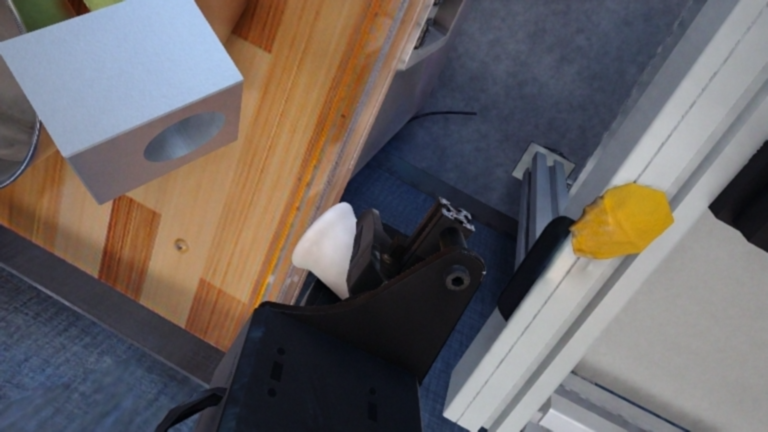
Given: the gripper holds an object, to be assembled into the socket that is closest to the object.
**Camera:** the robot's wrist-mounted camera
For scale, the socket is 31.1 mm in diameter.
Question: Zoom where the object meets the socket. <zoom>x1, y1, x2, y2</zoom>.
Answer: <zoom>60, 0, 390, 330</zoom>
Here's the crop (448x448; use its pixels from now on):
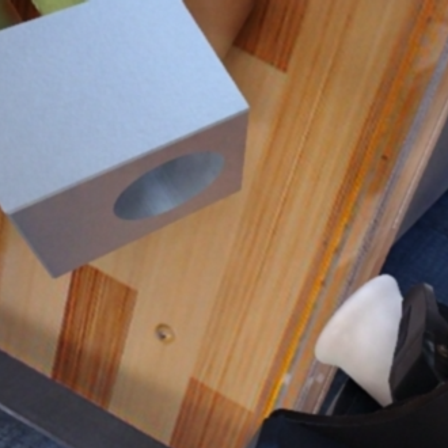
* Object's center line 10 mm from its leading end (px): (378, 338)
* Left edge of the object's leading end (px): (313, 355)

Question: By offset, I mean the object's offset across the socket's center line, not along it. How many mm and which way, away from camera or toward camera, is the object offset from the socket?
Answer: 8.4 mm away from the camera.

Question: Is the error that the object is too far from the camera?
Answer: Yes
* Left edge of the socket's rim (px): (116, 216)
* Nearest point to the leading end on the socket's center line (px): (277, 357)
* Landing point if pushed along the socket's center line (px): (250, 155)
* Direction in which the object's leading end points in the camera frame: [-0.75, -0.64, 0.20]
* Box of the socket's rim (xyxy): [113, 151, 224, 219]
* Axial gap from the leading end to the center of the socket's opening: 53.2 mm

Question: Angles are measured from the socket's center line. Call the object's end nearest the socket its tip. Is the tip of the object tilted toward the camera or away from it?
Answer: away
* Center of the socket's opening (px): (170, 186)
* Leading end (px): (352, 315)

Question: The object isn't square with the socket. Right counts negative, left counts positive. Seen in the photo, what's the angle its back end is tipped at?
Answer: -15°
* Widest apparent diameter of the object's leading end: 111 px
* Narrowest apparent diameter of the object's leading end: 29 px
